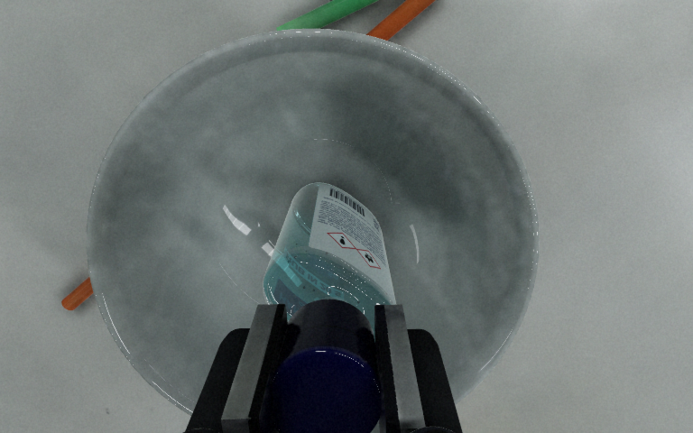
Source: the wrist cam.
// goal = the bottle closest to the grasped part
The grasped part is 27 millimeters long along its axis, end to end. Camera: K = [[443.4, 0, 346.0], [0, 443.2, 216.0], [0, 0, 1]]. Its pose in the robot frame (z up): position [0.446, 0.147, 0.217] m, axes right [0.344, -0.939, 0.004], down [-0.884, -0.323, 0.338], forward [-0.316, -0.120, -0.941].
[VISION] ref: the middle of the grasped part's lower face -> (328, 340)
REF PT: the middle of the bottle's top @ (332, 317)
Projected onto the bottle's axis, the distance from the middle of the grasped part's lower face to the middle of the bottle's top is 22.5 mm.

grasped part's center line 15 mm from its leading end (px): (326, 372)
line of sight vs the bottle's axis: 32.7°
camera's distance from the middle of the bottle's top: 14.4 cm
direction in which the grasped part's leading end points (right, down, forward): [0.00, -0.21, 0.98]
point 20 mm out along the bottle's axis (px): (330, 358)
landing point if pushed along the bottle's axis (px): (331, 297)
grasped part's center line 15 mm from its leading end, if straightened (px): (326, 379)
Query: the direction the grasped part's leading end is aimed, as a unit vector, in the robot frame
[-0.12, -0.04, -0.99]
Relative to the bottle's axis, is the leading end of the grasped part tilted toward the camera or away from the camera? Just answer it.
away
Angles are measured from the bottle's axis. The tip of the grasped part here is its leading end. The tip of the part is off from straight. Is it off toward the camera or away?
away
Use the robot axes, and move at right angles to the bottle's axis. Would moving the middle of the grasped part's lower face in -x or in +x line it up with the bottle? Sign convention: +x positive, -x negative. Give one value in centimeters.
-0.69
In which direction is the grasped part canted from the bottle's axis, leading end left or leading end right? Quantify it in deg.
0.4° right
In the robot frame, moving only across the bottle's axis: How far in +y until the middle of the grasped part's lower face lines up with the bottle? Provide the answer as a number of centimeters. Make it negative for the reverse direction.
-0.27
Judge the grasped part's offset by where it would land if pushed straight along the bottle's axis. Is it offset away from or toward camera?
Toward
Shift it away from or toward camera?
Away
